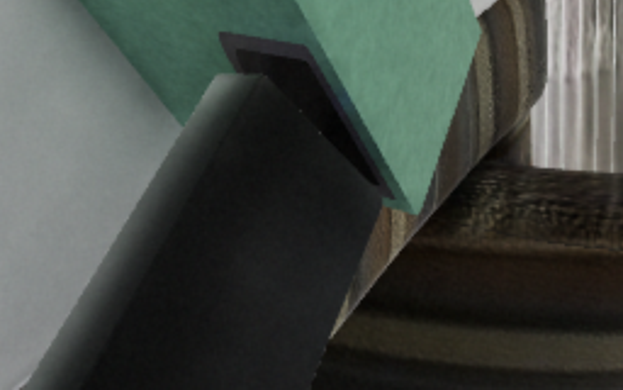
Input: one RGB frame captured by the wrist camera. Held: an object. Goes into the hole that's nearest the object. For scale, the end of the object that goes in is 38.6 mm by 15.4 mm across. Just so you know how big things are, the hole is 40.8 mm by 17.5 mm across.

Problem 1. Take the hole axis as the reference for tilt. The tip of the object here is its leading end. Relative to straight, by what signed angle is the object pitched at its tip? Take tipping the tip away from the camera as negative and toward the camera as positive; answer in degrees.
+2°
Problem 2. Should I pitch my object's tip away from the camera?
Yes.
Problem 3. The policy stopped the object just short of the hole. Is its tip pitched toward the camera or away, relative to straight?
Its tip is pitched toward the camera.
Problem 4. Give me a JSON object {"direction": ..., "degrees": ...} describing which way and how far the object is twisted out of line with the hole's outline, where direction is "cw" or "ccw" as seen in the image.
{"direction": "ccw", "degrees": 16}
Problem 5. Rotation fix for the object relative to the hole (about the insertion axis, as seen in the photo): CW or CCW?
CW
